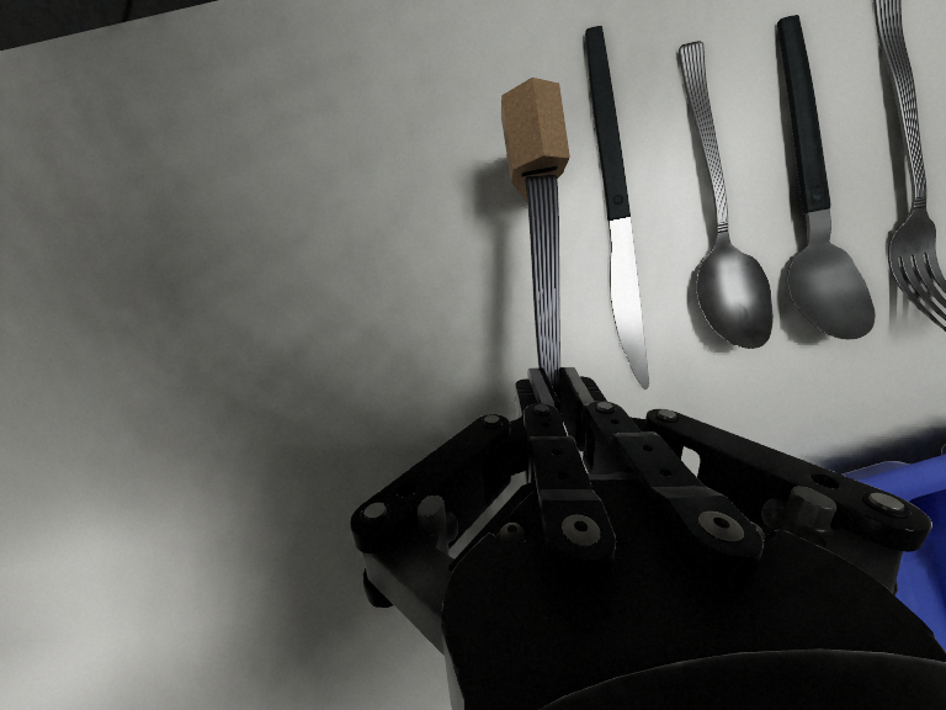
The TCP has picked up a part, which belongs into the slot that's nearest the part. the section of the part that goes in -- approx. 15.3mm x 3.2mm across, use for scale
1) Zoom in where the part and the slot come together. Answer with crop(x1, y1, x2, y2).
crop(450, 140, 600, 290)
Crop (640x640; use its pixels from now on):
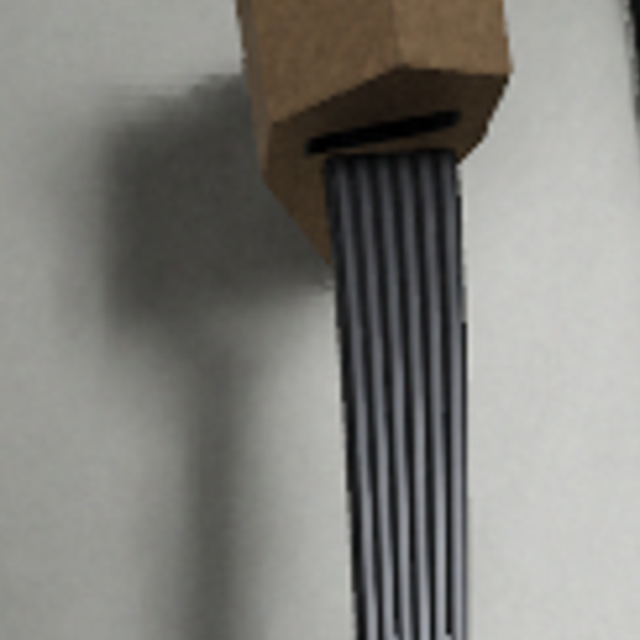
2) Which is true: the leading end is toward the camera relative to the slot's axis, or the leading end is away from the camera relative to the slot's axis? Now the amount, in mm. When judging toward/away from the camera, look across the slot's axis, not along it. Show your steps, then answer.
Leading end at [389, 151], slot at [381, 132]
Gap along the axis ≈ 2.4 mm
Pushed straight in, it lands at [386, 130]
Its miss has a component of 1.2 px toward the camera
Scale that way ≈ 3.69 px/mm
Offset = 1.2 / 3.69 = 0.3 mm
=> Toward, 0.3 mm
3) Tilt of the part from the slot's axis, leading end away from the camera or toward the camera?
Away
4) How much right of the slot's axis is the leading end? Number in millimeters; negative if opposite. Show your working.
Leading end at [389, 151], slot at [381, 132]
Gap along the axis ≈ 2.4 mm
Pushed straight in, it lands at [386, 130]
Its miss has a component of 4.5 px right
Scale that way ≈ 9.07 px/mm
Offset = 4.5 / 9.07 = 0.5 mm
=> +0.5
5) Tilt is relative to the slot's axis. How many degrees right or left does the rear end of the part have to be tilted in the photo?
6° right.
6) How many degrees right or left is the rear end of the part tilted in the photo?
6° left.
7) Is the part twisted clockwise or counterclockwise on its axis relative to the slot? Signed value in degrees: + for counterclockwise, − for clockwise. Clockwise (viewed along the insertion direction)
-1
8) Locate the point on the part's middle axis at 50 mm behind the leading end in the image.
[407, 582]
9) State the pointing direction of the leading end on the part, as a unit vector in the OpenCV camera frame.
[-0.03, -1.00, 0.06]
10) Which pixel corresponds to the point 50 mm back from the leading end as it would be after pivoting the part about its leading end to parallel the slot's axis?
[454, 588]
